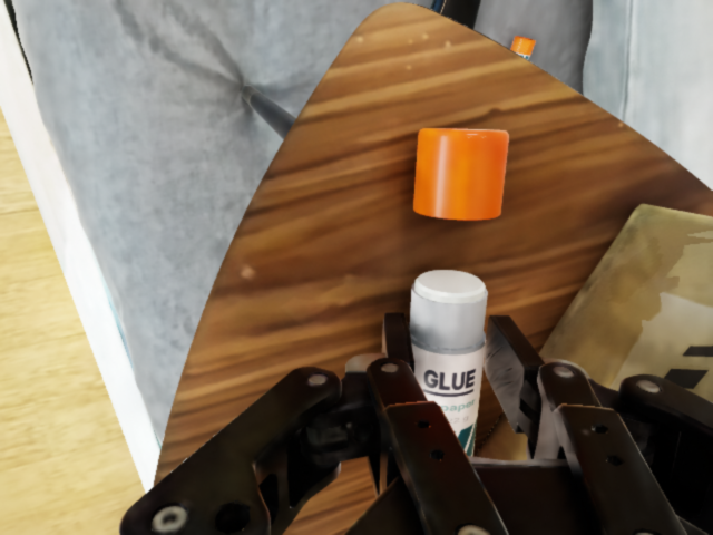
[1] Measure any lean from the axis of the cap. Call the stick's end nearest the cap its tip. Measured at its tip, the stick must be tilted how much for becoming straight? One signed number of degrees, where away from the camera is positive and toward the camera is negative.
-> +3°

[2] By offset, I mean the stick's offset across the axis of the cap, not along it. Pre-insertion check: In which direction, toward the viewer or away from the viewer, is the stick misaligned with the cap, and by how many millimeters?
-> Toward the viewer, 3 mm

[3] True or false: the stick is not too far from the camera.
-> True
